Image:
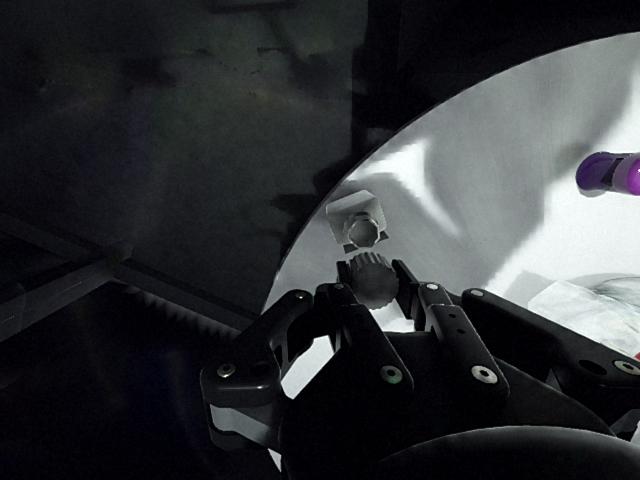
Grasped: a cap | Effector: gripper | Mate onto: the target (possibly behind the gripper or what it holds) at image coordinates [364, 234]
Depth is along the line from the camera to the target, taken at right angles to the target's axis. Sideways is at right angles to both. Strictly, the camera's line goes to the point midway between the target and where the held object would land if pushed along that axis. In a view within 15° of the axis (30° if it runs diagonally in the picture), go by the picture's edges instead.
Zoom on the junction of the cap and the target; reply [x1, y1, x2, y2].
[320, 180, 440, 300]
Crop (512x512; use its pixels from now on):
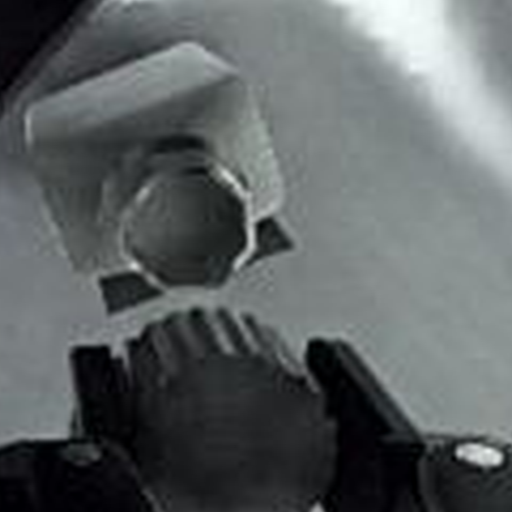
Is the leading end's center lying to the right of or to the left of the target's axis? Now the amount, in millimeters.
Left, 10.6 mm
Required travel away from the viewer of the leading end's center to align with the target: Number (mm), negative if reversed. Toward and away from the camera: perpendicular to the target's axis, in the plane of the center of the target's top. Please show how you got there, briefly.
Leading end at (202, 402), target at (188, 232)
Gap along the axis ≈ 48.8 mm
Pushed straight on, it lands at (160, 297)
Its miss has a component of 46.9 px away from the viewer
Scale that way ≈ 4.71 px/mm
Offset = 46.9 / 4.71 = 10.0 mm
Answer: -10.0
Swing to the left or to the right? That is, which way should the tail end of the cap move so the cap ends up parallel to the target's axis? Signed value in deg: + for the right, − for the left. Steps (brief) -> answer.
Leading end at (202, 402)
10 mm back along its center line: (214, 431)
If it were straight, that would be at (214, 431)
The difference has a component of 0.9 px to the right
At about 6.74 px/mm, that's 0.9 / 6.74 = 0.1 mm
Its tail end leans asin(0.1 / 10) = 1° that way, so its leading end points to the left
Answer: -1
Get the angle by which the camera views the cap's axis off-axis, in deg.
27 deg
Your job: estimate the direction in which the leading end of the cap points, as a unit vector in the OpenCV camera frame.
[-0.01, -0.30, 0.95]
